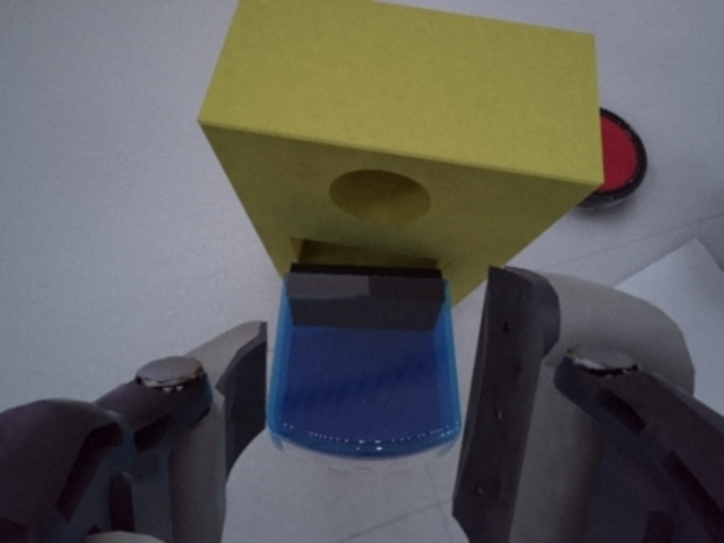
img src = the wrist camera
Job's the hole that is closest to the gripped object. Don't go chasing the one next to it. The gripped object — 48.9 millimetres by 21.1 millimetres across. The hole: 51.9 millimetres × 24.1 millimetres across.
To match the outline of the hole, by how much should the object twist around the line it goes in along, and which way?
Clockwise, 2°.
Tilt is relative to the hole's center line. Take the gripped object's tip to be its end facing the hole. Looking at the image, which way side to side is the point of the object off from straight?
Left
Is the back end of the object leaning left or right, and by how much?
Right, 6°
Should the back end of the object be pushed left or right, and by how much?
Left, 6°
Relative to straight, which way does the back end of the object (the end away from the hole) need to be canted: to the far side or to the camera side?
Far side
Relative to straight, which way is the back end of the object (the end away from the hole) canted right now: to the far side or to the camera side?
Camera side
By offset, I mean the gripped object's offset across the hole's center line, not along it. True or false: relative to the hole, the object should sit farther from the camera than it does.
True
